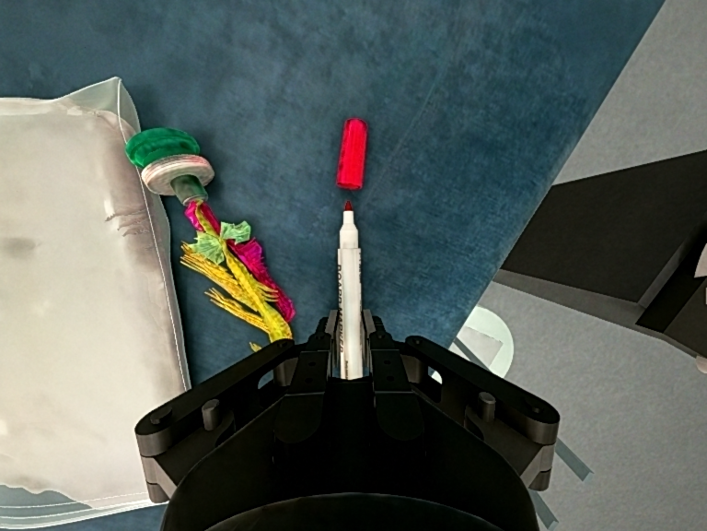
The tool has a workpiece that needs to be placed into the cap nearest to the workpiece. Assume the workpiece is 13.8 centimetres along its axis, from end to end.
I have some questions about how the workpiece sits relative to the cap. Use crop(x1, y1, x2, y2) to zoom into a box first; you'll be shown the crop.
crop(290, 170, 390, 270)
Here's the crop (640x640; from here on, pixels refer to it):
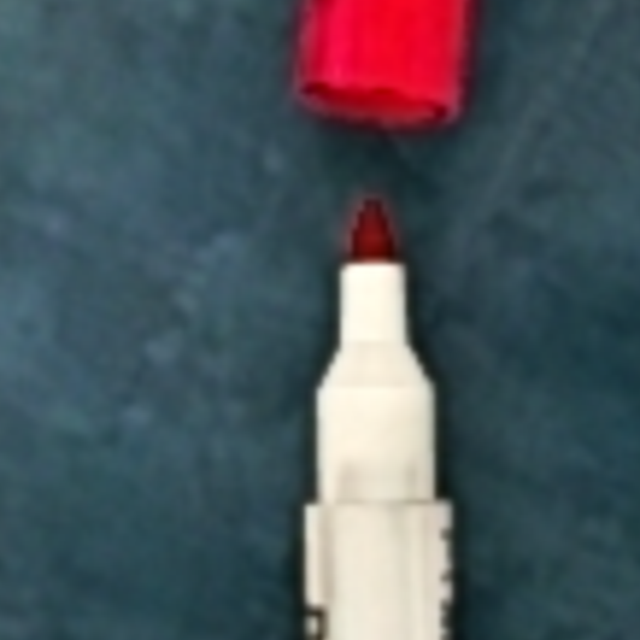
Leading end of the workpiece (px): [371, 200]
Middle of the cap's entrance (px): [377, 105]
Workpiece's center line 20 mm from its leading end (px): [375, 390]
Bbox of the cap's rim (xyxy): [317, 89, 437, 119]
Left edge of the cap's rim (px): [316, 96]
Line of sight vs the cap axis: 79°
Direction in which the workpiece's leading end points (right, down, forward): [-0.02, -1.00, -0.09]
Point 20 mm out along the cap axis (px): [354, 296]
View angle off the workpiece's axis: 78°
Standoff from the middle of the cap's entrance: 10.0 mm
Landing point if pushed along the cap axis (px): [382, 102]
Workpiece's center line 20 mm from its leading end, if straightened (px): [348, 389]

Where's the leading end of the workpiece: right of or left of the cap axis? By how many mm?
Right, 0.5 mm

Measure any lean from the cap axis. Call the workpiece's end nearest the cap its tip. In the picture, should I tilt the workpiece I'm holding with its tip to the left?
No

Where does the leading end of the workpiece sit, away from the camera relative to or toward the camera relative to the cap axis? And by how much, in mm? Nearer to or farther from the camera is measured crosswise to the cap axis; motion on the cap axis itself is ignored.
Hard to tell from this view: probably between 11.0 mm toward and 2.0 mm away. I'd look again from closer, or from another side.
